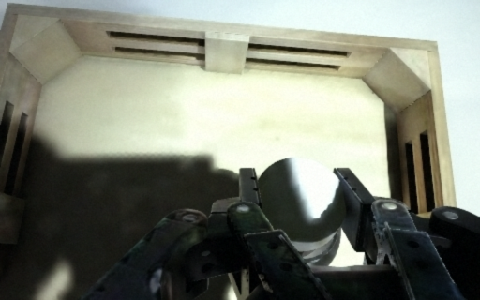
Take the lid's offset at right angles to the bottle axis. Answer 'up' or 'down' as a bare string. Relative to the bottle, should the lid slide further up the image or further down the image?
down
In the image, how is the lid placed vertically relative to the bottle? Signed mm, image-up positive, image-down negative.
+6.8 mm
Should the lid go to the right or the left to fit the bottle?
It should go to the right.
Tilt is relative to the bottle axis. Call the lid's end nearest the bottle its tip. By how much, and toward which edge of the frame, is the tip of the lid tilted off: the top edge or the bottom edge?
15° toward the bottom edge
